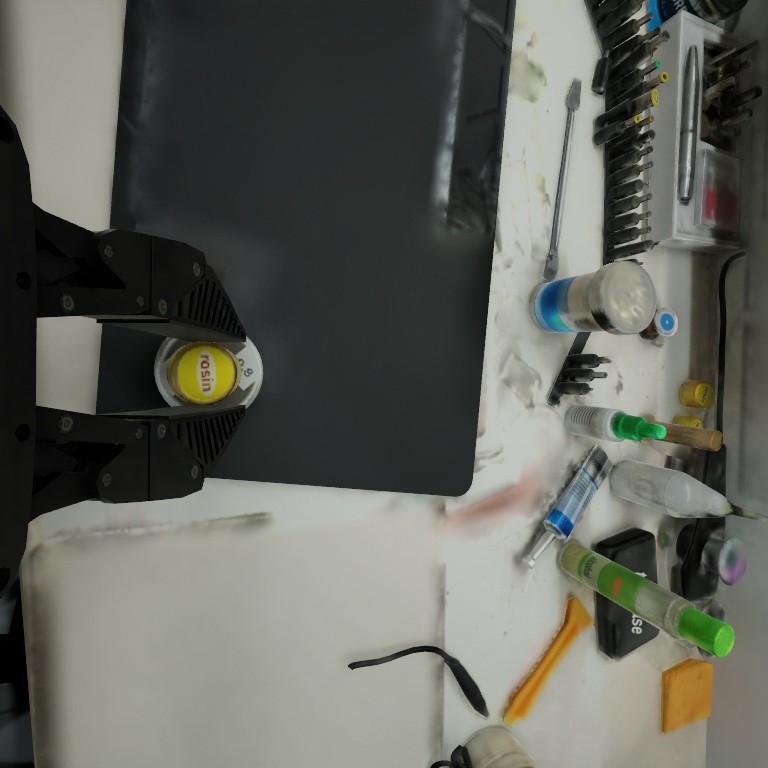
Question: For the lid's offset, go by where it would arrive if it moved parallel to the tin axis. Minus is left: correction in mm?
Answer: 6 mm

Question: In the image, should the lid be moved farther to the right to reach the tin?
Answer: Yes

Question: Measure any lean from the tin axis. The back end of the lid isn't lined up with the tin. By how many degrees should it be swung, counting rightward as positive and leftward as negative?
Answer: -17°

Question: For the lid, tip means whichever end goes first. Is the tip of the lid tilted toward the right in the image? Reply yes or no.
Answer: no
